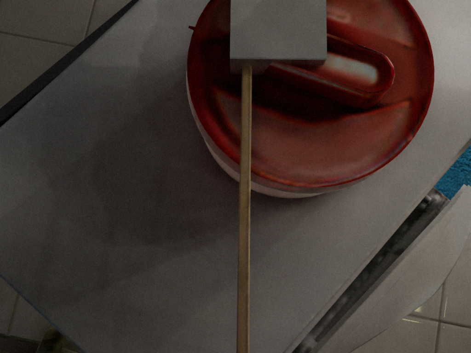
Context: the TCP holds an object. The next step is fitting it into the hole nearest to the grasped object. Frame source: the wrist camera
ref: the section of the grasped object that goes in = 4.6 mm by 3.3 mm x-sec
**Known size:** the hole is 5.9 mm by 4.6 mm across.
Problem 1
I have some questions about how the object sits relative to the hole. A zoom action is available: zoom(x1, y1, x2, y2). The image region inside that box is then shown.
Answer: zoom(210, 30, 310, 130)
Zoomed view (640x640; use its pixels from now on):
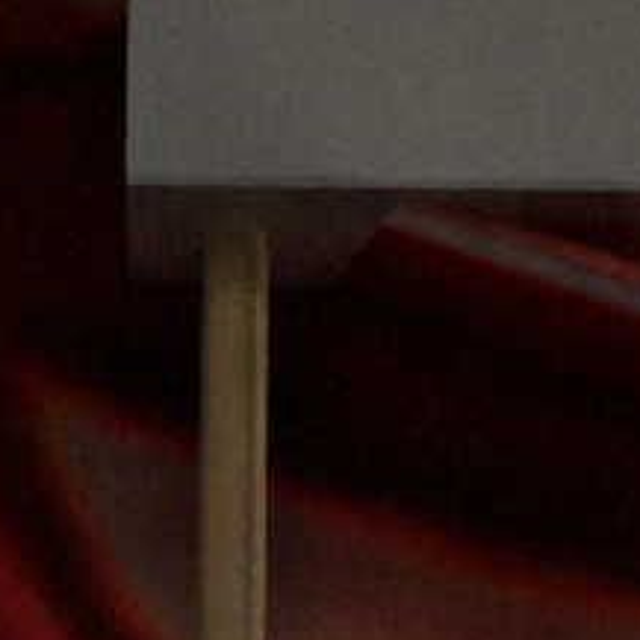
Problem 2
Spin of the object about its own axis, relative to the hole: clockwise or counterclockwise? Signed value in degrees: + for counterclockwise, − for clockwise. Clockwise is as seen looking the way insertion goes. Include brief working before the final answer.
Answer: Across its leading end, its midline runs from (204, 244) to (265, 241)
Matched to the hole, that would run from (204, 242) to (265, 243)
So it's rolled about 7° counterclockwise
=> 7
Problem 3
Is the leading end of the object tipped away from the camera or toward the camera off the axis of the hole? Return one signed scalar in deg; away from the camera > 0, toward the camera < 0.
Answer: 8
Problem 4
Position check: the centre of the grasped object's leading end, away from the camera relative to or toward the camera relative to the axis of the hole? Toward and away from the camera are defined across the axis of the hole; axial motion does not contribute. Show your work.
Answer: Leading end at (235, 242), hole at (230, 261)
Gap along the axis ≈ 1.2 mm
Pushed straight in, it lands at (235, 227)
Its miss has a component of 33.8 px toward the camera
Scale that way ≈ 5.35 px/mm
Offset = 33.8 / 5.35 = 6.3 mm
=> toward
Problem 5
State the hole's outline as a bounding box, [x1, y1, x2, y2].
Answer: [190, 248, 269, 273]
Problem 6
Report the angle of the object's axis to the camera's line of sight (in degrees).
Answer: 60°
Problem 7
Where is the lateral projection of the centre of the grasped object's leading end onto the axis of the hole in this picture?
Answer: (229, 276)
